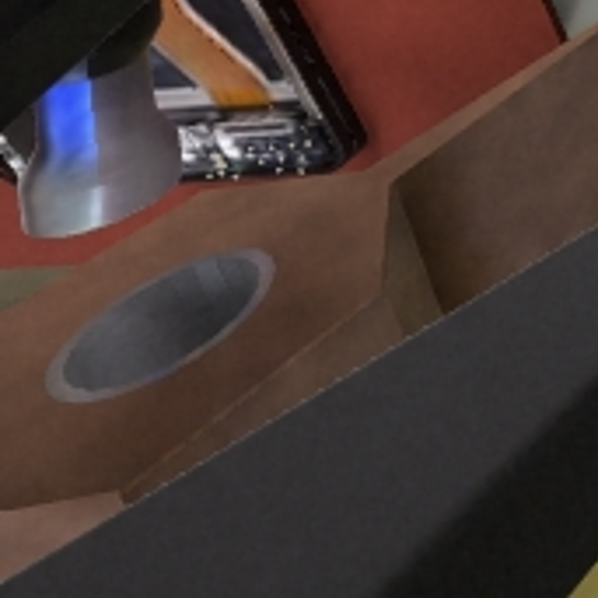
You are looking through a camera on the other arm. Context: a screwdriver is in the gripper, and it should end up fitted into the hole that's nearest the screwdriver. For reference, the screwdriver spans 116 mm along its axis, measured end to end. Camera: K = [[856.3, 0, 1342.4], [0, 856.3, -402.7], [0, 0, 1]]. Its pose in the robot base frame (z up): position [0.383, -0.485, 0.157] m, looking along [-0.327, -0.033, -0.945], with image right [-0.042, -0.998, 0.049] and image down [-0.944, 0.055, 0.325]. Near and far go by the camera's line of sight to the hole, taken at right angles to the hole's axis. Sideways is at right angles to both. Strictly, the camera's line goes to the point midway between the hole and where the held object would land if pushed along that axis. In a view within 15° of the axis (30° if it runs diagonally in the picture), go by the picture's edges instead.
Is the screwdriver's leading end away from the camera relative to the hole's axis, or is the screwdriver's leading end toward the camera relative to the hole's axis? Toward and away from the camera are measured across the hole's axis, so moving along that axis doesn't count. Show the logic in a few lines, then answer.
Leading end at [106, 200], hole at [167, 320]
Gap along the axis ≈ 21.1 mm
Pushed straight in, it lands at [163, 309]
Its miss has a component of 10.9 px away from the camera
Scale that way ≈ 4.74 px/mm
Offset = 10.9 / 4.74 = 2.3 mm
=> away

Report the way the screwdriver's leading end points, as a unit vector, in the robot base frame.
[-0.97, 0.15, 0.18]

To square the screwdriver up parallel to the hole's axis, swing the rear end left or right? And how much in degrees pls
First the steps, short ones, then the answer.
Leading end at [106, 200]
10 mm back along its center line: [99, 131]
If it were straight, that would be at [77, 143]
The difference has a component of 24.7 px right
At about 14.71 px/mm, that's 24.7 / 14.71 = 1.7 mm
Its rear end leans asin(1.7 / 10) = 10° that way, so its leading end points left
=> left, 10 deg

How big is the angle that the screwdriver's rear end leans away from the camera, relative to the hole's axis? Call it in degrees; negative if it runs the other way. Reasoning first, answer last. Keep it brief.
If it were straight, the screwdriver would be seen about 54° from end-on
It's seen about 59° from end-on
Its rear end leans 59 - 54 = 5° away from the camera, so its leading end points toward the camera
=> 5

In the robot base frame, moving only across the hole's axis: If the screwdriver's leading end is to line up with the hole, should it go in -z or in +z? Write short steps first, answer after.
Move right ≈ -0.1 mm, along [-0.07, -0.51, -0.86]
Move away from the camera ≈ -2.3 mm, along [0.11, 0.85, -0.51]
z: -0.1 × -0.86 + -2.3 × -0.51 = 1.3 mm
=> +z

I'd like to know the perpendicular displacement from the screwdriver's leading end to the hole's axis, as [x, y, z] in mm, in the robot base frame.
[-0.3, -1.9, 1.3]

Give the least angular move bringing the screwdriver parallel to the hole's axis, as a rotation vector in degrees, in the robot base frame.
[-1, -10, 1]

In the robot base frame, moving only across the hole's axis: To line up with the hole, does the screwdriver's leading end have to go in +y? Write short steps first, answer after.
Move right ≈ -0.1 mm, along [-0.07, -0.51, -0.86]
Move away from the camera ≈ -2.3 mm, along [0.11, 0.85, -0.51]
y: -0.1 × -0.51 + -2.3 × 0.85 = -1.9 mm
=> no
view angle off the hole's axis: 49 deg
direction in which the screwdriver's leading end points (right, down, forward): [-0.10, 0.99, 0.14]
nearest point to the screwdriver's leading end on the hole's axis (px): [110, 210]
